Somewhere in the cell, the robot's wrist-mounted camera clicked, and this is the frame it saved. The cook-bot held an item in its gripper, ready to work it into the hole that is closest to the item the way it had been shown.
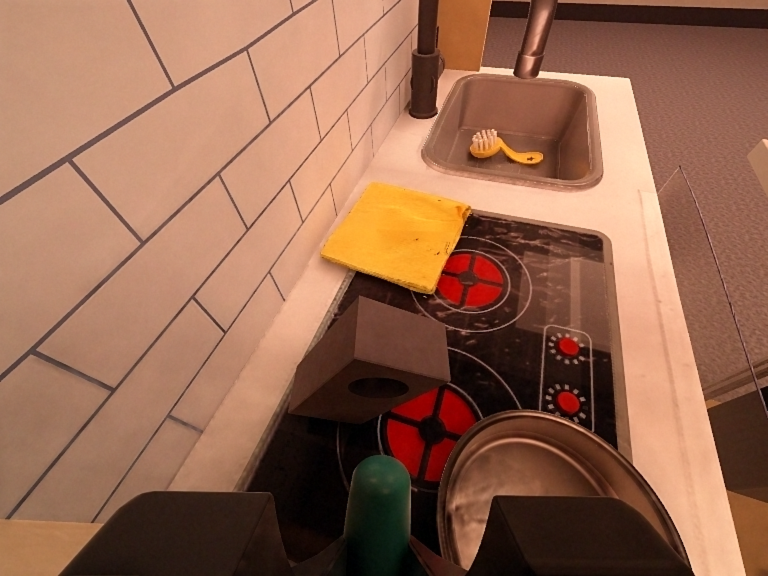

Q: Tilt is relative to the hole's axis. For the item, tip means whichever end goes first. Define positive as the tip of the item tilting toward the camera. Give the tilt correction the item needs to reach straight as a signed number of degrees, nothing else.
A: -32.8
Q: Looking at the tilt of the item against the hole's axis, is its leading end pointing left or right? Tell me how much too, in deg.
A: right, 0.8°
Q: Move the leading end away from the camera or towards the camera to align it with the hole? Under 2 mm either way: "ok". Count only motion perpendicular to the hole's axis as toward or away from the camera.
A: towards
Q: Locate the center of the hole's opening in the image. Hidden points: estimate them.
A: [378, 388]
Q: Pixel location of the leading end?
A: [382, 459]
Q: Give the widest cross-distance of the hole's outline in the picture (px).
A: 61 px
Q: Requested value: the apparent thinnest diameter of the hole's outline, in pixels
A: 21 px
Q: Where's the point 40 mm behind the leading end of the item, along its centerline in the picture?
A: [377, 567]
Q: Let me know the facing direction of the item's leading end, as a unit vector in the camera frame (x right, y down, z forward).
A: [0.04, -1.00, 0.06]
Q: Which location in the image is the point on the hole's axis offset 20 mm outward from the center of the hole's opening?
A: [376, 440]
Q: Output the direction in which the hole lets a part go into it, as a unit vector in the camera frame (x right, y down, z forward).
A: [0.02, -0.81, 0.59]
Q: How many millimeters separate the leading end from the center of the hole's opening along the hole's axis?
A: 25.8 mm
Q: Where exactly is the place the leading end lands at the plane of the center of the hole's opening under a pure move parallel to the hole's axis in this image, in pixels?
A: [383, 392]
